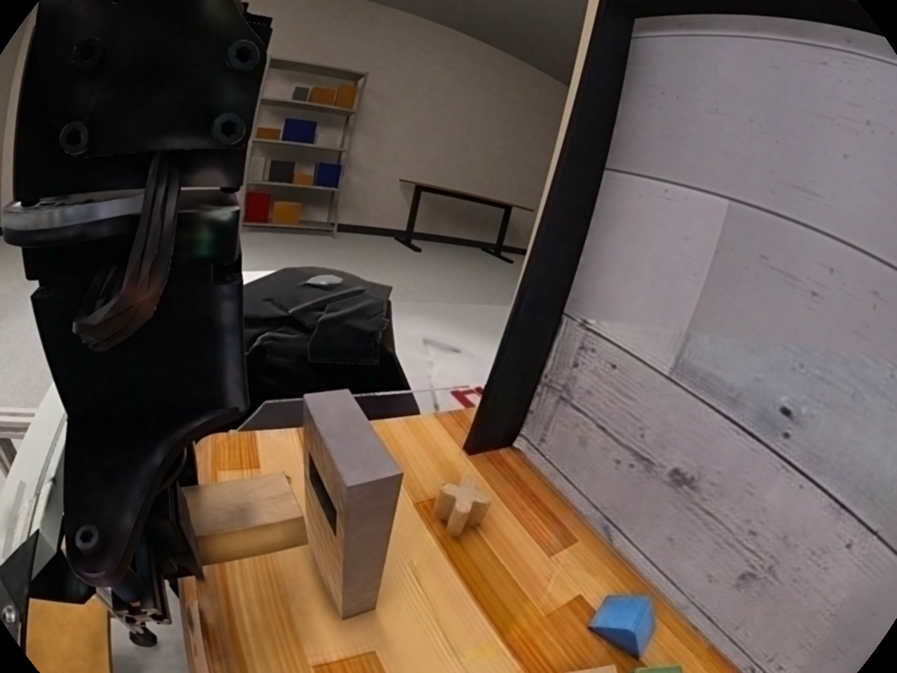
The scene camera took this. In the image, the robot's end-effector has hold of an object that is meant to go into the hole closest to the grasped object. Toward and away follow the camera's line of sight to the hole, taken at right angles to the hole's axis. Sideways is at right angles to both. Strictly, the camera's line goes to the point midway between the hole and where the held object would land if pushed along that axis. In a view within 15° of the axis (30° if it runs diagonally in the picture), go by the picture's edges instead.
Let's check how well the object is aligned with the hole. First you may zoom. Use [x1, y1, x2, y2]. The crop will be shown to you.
[180, 410, 390, 620]
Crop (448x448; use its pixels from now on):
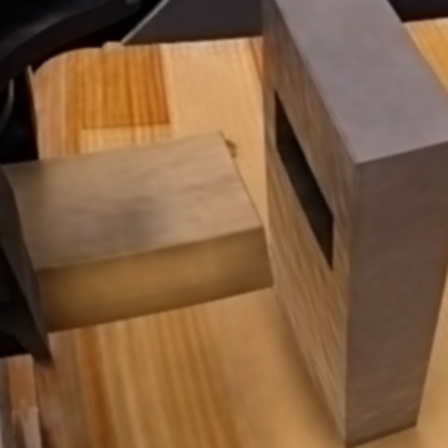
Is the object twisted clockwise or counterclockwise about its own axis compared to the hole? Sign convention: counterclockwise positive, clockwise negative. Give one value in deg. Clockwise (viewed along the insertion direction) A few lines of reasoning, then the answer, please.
Across its leading end, its midline runs from (241, 172) to (251, 235)
Matched to the hole, that would run from (244, 178) to (248, 228)
So it's rolled about 14° counterclockwise
Answer: 14
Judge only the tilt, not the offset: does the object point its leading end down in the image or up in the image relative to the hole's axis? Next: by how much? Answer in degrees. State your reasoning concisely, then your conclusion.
Leading end at (246, 204)
30 mm back along its center line: (80, 233)
If it were straight, that would be at (81, 233)
The difference has a component of 0.4 px up in the image
At about 6.01 px/mm, that's 0.4 / 6.01 = 0.1 mm
Its back end leans asin(0.1 / 30) = 0° that way
Answer: 0°
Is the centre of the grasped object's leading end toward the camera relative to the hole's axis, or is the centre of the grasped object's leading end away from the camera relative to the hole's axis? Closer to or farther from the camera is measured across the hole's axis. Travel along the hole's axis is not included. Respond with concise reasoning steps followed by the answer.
Leading end at (246, 204), hole at (301, 178)
Gap along the axis ≈ 10.1 mm
Pushed straight in, it lands at (300, 193)
Its miss has a component of 4.5 px away from the camera
Scale that way ≈ 1.15 px/mm
Offset = 4.5 / 1.15 = 3.9 mm
Answer: Away
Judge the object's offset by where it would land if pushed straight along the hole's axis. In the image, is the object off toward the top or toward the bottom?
Bottom
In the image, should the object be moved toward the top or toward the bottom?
Top
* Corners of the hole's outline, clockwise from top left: (274, 87), (333, 216), (332, 273), (275, 147)
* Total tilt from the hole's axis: 0°
